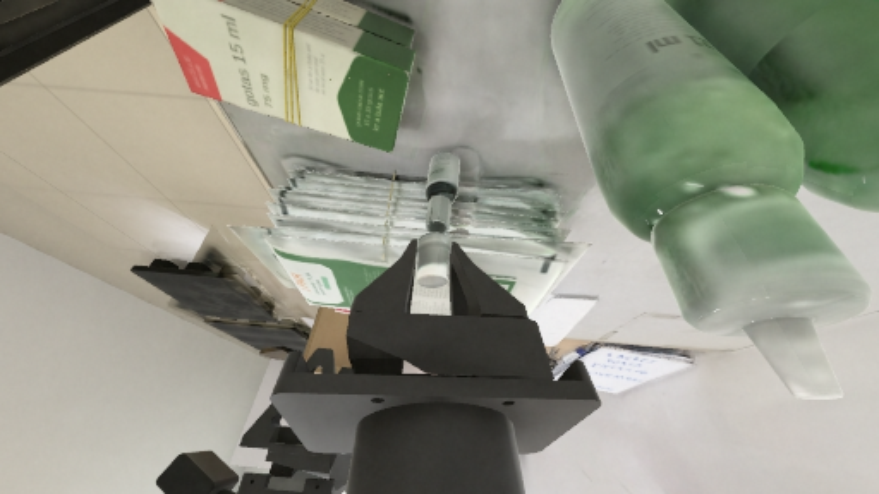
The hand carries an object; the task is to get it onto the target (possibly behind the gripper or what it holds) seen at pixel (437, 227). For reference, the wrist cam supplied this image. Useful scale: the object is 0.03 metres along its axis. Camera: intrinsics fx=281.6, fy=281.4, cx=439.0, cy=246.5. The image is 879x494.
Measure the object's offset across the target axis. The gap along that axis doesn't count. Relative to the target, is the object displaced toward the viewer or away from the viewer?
Toward the viewer

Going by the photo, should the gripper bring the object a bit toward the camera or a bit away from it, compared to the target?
A bit away from the camera, 9.6 mm.

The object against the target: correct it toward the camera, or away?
away
